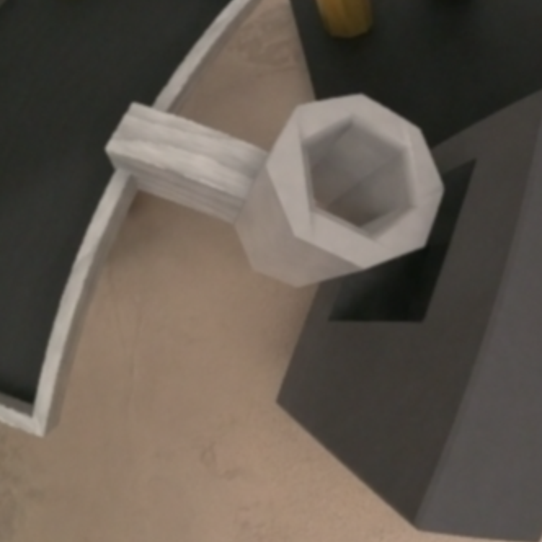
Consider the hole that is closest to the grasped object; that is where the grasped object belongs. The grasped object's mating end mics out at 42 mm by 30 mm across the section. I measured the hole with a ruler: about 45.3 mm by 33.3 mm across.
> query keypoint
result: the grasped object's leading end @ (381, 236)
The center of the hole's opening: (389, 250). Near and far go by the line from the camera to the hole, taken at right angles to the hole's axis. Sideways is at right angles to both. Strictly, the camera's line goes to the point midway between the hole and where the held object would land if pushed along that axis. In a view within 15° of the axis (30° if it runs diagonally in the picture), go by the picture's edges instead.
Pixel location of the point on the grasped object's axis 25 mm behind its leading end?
(279, 186)
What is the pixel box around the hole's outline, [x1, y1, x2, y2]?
[327, 157, 477, 322]
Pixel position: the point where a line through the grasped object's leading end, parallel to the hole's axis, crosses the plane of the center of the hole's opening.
(388, 239)
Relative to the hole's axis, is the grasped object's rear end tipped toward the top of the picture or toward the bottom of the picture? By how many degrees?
0°
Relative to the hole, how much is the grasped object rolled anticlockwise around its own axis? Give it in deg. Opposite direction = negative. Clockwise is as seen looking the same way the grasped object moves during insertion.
-1
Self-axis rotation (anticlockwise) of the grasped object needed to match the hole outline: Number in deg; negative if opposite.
1
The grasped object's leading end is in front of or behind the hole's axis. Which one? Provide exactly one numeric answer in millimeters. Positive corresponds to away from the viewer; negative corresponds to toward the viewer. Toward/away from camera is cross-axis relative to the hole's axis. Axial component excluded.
4.2
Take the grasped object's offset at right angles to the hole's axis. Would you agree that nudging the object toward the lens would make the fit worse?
No
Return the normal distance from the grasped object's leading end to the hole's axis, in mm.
4.7 mm
